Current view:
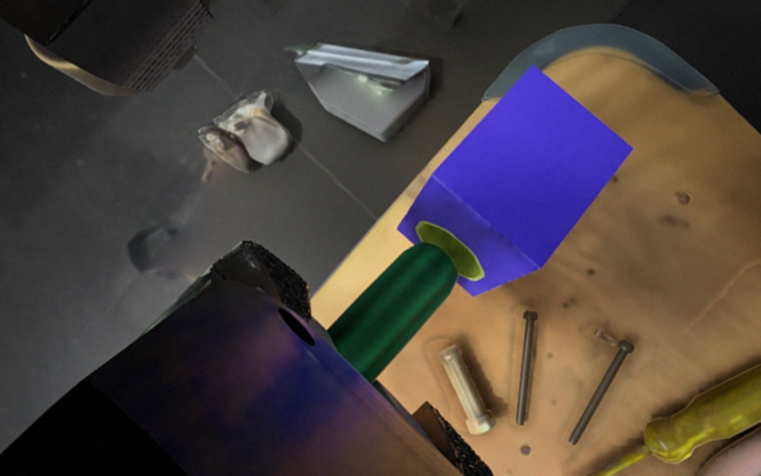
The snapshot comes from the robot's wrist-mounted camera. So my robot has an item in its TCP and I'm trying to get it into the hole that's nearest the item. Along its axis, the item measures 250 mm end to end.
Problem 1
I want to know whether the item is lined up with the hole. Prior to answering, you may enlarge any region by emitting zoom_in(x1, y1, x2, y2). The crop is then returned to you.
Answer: zoom_in(290, 170, 490, 370)
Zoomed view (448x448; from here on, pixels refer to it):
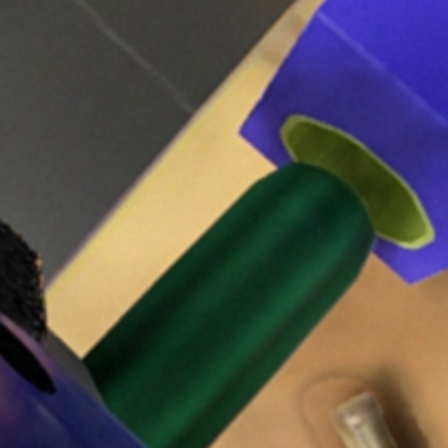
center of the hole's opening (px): (354, 183)
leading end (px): (343, 189)
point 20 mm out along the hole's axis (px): (275, 275)
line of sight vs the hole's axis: 70°
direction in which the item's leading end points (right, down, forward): [0.69, -0.70, 0.18]
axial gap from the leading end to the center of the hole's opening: 0.1 cm
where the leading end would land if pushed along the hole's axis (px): (348, 183)

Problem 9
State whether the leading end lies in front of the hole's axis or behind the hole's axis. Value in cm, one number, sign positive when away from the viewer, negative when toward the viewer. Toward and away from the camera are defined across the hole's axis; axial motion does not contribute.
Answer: 0.2

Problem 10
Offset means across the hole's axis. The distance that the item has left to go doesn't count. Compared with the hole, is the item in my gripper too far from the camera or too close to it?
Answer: It's too far from the camera.

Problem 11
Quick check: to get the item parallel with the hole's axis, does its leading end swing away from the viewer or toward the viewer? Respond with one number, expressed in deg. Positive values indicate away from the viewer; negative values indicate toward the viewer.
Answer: 6

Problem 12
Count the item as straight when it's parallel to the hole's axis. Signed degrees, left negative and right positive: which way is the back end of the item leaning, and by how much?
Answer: -2°

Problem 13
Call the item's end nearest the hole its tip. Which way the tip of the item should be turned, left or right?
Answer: It should be turned to the left.

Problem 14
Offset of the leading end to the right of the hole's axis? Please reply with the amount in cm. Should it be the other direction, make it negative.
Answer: -0.1
